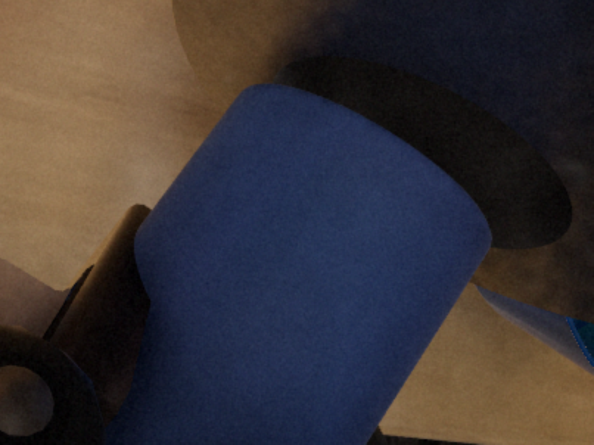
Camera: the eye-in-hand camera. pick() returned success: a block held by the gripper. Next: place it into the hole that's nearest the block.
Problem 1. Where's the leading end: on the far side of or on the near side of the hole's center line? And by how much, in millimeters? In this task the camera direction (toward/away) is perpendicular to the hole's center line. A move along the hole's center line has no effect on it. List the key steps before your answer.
Leading end at (351, 167), hole at (392, 161)
Gap along the axis ≈ 2.9 mm
Pushed straight in, it lands at (362, 151)
Its miss has a component of 5.7 px to the far side
Scale that way ≈ 2.98 px/mm
Offset = 5.7 / 2.98 = 1.9 mm
So: Far side, 1.9 mm

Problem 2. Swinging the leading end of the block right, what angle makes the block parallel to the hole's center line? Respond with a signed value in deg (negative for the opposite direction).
-1

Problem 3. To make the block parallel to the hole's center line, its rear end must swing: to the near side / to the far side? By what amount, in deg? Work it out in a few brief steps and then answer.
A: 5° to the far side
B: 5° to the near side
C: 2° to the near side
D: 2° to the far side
If it were straight, the block would be seen about 69° from end-on
It's seen about 74° from end-on
Its rear end leans 74 - 69 = 5° to the far side, so its leading end points to the near side
So: B
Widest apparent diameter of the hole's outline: 330 px
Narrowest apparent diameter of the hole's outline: 136 px
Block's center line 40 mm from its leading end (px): (181, 412)
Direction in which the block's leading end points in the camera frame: [0.59, -0.80, 0.11]
